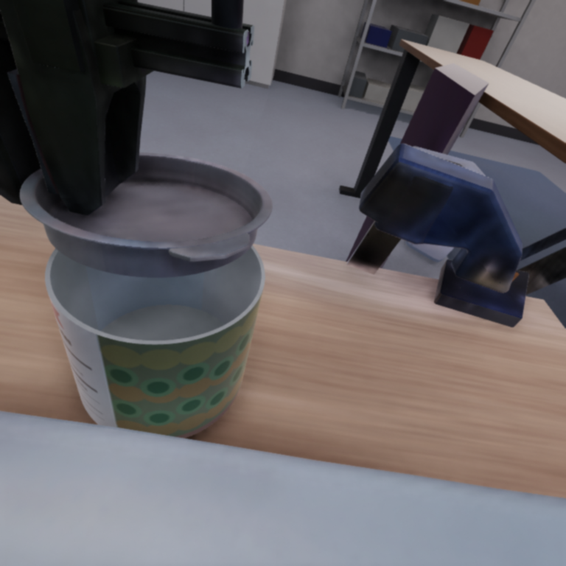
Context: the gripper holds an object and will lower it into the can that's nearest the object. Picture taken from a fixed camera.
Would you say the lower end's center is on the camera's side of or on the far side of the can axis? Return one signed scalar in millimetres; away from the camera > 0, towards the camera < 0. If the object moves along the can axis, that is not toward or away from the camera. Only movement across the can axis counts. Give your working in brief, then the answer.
Lower end at (159, 221), can at (165, 263)
Gap along the axis ≈ 10.3 mm
Pushed straight in, it lands at (160, 248)
Its miss has a component of 14.9 px away from the camera
Scale that way ≈ 1.97 px/mm
Offset = 14.9 / 1.97 = 7.6 mm
=> 7.6
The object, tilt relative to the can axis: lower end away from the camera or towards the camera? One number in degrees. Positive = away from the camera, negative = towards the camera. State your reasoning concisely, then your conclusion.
If it were straight, the object would be seen about 57° from end-on
It's seen about 63° from end-on
Its tail end leans 63 - 57 = 6° away from the camera, so its lower end points towards the camera
=> -6
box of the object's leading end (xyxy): [46, 184, 256, 277]
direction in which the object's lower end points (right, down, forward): [-0.17, 0.81, 0.56]
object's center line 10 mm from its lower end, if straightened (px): (158, 192)
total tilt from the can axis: 6 degrees
